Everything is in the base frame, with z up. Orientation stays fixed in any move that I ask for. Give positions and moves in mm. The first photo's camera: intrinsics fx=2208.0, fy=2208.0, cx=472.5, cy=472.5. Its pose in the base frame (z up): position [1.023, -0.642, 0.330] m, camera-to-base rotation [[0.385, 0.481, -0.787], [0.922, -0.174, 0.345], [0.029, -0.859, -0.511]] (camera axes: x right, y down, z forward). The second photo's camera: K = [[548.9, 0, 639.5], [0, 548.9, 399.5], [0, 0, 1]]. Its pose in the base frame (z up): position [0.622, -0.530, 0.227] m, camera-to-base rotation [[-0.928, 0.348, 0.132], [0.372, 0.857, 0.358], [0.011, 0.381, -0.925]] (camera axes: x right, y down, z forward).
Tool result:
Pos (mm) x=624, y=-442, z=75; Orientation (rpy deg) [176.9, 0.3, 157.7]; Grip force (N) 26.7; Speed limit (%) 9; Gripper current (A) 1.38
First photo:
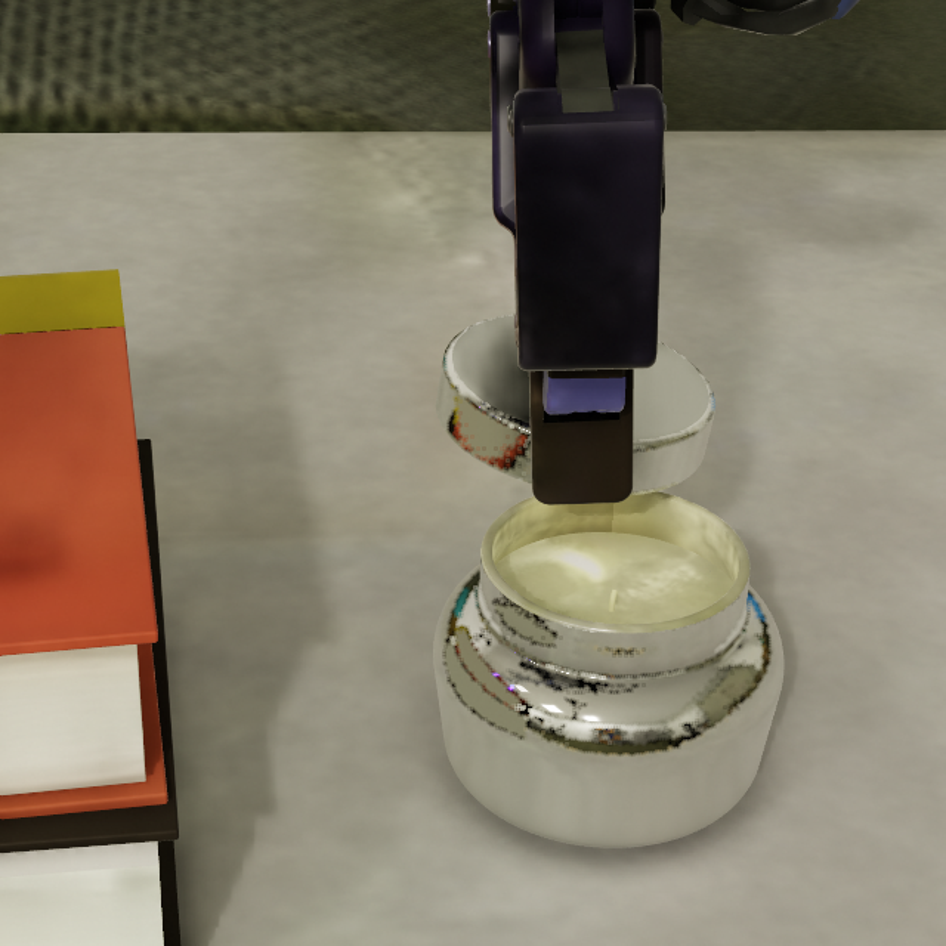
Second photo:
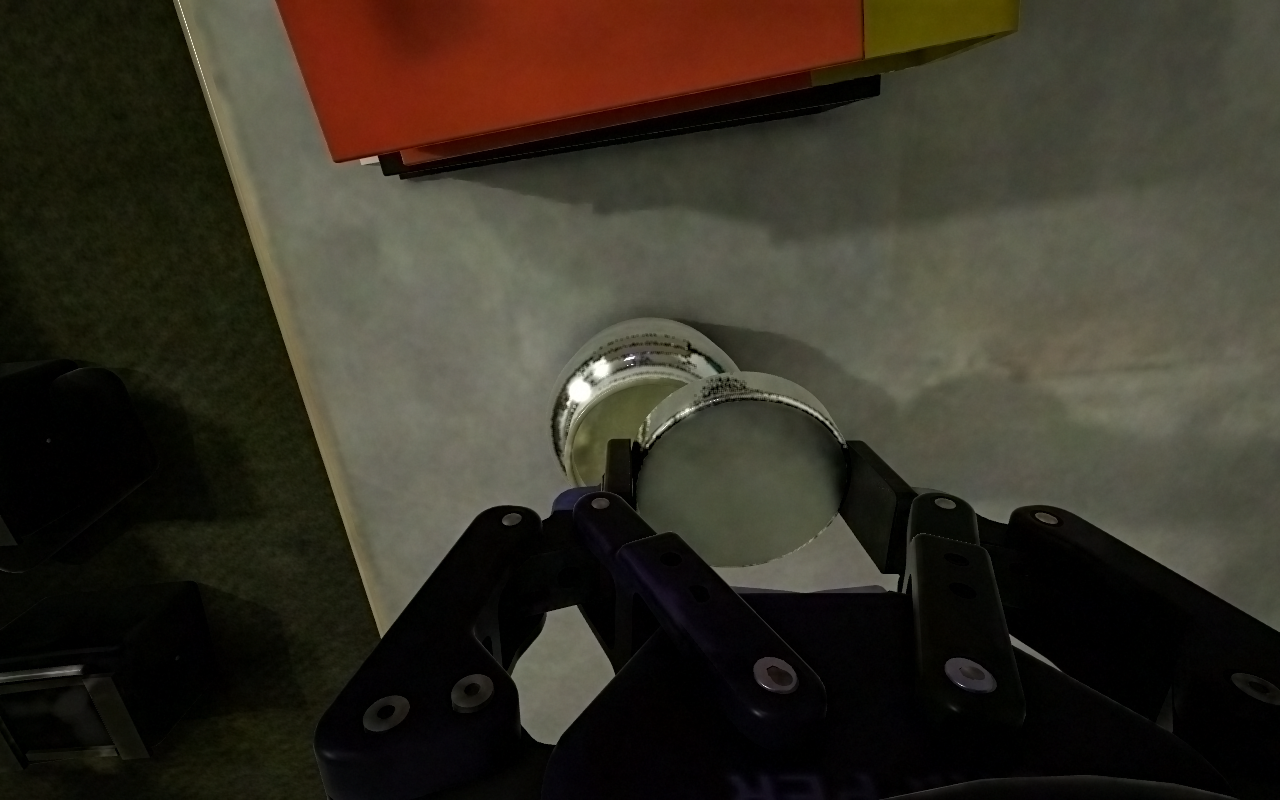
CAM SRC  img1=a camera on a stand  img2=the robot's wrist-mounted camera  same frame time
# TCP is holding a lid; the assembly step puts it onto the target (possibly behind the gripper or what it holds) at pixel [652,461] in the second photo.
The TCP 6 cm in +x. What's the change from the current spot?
x=60, y=0, z=0

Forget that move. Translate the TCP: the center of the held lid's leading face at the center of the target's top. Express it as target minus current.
x=26, y=0, z=-20
